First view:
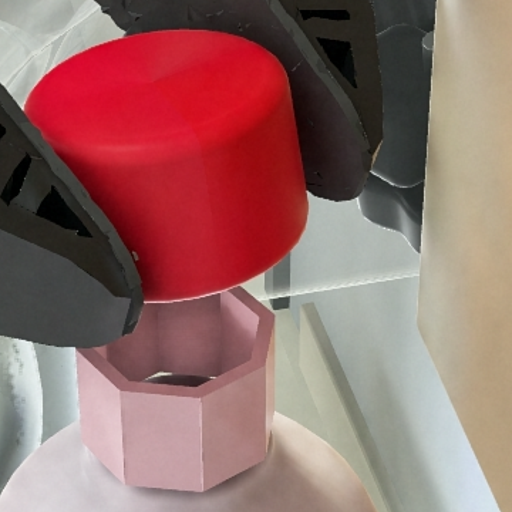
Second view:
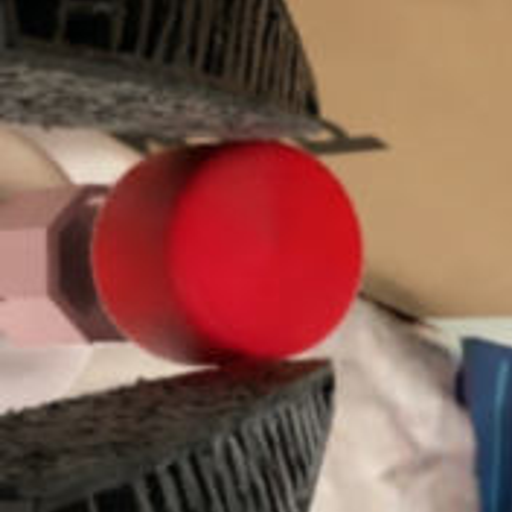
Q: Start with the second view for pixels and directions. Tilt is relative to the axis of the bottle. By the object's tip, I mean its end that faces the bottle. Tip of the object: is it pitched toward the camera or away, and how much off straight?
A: Away, 10°
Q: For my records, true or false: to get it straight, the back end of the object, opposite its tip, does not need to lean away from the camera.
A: False
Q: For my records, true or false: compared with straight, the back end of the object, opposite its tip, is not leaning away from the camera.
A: True
